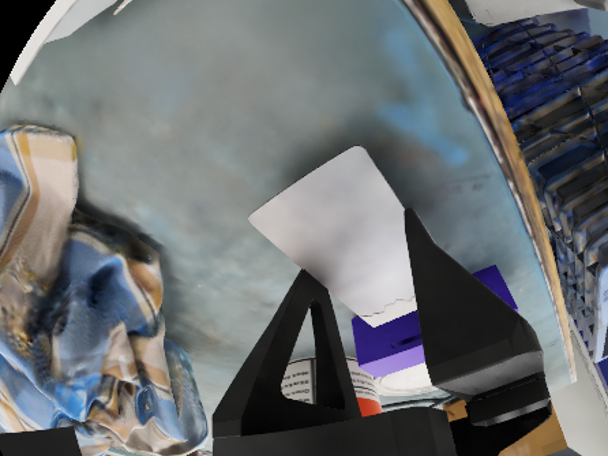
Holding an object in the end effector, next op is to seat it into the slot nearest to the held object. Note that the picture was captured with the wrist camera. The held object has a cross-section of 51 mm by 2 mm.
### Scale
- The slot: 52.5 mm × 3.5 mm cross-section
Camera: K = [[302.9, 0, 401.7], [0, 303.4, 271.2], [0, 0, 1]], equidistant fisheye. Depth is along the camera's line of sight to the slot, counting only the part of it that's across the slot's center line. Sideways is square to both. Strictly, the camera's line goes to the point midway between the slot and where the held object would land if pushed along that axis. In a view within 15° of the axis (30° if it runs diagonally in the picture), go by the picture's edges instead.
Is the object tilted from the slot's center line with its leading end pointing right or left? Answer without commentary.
Right
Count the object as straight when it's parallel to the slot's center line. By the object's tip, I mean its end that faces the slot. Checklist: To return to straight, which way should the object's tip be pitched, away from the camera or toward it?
The tip should be pitched 5° away from the camera.
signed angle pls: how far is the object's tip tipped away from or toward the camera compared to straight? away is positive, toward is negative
-5°
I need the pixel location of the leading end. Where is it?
[413, 309]
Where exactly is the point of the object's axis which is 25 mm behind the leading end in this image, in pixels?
[391, 286]
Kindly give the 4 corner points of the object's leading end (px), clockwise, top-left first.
[373, 325], [455, 290], [456, 293], [373, 328]
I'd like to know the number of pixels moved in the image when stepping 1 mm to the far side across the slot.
1.4
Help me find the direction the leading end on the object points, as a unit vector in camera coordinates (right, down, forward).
[0.44, 0.54, 0.71]
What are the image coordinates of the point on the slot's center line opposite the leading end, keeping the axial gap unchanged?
[413, 309]
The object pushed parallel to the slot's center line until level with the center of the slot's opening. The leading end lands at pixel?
[428, 334]
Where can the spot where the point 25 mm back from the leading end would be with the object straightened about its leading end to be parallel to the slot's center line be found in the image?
[398, 286]
